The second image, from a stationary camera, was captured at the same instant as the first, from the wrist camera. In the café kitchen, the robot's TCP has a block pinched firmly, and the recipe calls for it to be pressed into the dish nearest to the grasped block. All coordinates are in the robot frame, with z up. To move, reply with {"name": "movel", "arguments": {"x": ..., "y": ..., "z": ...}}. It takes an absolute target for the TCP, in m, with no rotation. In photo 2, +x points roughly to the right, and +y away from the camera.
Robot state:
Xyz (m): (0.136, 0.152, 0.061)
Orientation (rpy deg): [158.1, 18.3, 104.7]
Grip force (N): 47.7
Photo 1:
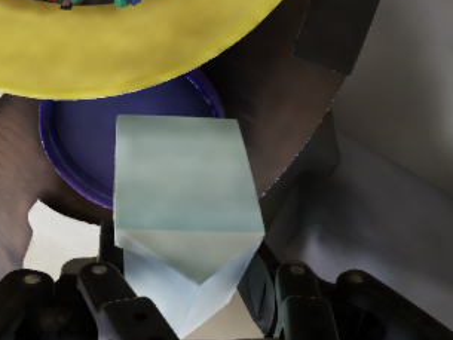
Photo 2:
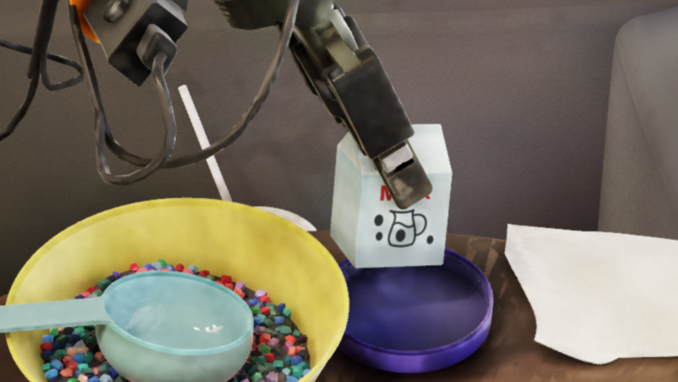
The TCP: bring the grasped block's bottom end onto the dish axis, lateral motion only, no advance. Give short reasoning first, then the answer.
Now at (0.136, 0.152, 0.061)
Move by (0.011, -0.021, 0.000)
x: 0.136 + 0.011 = 0.147
y: 0.152 - 0.021 = 0.131
z: 0.061 + 0.000 = 0.061
Final answer: {"name": "movel", "arguments": {"x": 0.147, "y": 0.131, "z": 0.061}}
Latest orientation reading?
[158.1, 18.3, 104.7]
